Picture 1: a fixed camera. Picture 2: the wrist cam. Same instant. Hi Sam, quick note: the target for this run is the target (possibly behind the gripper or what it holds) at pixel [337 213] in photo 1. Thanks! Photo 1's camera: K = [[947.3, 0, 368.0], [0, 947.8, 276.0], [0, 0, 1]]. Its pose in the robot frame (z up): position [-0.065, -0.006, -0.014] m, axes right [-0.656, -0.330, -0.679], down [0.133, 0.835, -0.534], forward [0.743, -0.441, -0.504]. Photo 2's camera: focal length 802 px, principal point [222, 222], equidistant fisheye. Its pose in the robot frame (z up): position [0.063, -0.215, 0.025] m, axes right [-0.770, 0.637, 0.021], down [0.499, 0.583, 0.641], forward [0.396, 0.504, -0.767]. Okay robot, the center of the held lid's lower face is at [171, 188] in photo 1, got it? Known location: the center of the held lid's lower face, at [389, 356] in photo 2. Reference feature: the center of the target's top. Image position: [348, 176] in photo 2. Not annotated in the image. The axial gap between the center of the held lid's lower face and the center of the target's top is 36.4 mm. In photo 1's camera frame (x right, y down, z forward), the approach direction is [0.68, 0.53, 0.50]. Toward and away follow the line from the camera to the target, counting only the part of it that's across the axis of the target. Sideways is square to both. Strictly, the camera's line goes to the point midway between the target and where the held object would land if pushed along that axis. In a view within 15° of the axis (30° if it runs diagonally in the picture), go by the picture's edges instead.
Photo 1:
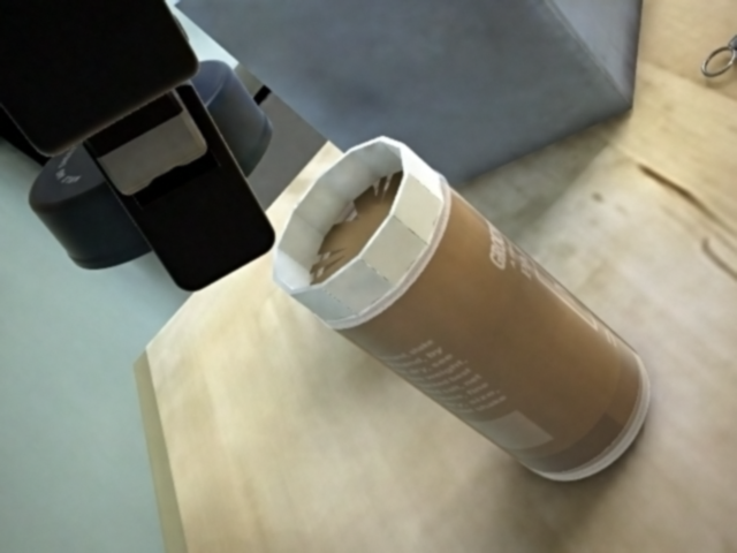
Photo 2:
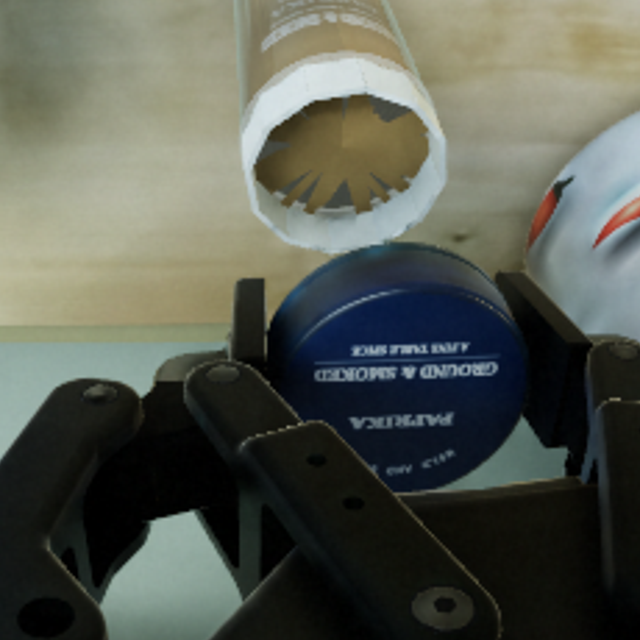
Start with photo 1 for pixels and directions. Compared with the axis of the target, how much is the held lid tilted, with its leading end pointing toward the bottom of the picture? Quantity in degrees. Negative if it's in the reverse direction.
16
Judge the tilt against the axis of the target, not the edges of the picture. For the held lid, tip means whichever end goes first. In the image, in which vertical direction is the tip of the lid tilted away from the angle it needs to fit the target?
Down
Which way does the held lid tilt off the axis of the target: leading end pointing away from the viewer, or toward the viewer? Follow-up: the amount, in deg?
away, 1°
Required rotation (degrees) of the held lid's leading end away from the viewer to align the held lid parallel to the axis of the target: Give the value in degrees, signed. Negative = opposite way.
-1
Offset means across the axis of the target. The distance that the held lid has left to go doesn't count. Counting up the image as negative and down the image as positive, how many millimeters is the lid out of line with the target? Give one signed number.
+18.7 mm
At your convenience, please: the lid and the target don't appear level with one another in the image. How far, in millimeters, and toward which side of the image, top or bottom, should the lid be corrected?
Toward the top, 18.7 mm
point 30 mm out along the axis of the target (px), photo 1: [243, 136]
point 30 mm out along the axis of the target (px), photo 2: [370, 270]
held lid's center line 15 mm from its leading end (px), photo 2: [403, 400]
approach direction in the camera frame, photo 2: [-0.02, -0.64, 0.77]
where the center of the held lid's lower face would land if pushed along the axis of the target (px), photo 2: [363, 238]
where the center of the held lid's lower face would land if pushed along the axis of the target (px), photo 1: [292, 278]
